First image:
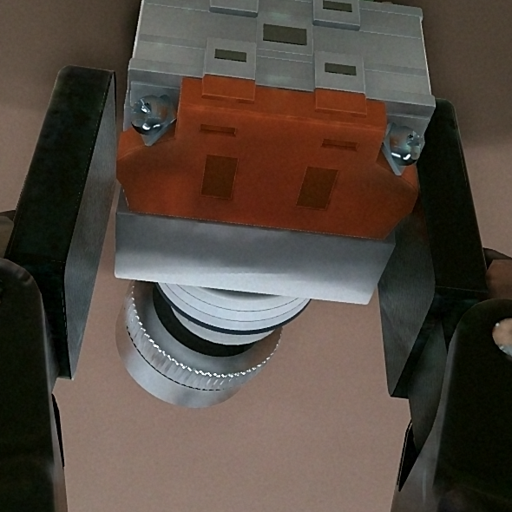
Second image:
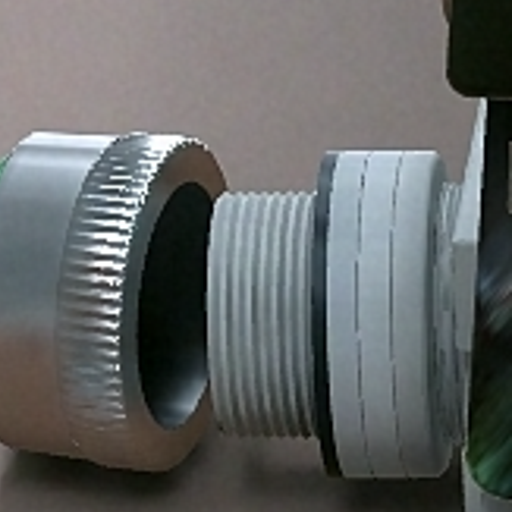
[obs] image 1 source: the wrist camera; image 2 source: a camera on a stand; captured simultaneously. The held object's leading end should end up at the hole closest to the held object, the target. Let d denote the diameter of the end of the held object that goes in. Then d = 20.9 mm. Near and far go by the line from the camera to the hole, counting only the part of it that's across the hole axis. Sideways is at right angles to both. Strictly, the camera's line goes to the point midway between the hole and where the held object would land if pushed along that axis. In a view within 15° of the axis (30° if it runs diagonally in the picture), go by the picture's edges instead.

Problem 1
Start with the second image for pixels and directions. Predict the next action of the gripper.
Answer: Tilt the held object's rear end 6° down in the image and 12° toward the camera, pivoting on its leading end. Shift the held object 1.7 mm away from the camera. Then slide it straight in.
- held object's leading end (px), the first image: (228, 294)
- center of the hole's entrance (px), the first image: (210, 303)
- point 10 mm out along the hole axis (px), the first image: (230, 272)
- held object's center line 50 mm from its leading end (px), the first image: (277, 67)
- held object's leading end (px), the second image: (221, 315)
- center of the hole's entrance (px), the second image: (180, 305)
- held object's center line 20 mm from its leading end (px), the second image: (458, 314)
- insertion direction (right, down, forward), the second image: [-0.90, -0.07, 0.42]
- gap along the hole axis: 4.4 mm
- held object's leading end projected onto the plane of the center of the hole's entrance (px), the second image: (173, 310)
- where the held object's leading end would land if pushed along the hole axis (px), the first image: (219, 307)
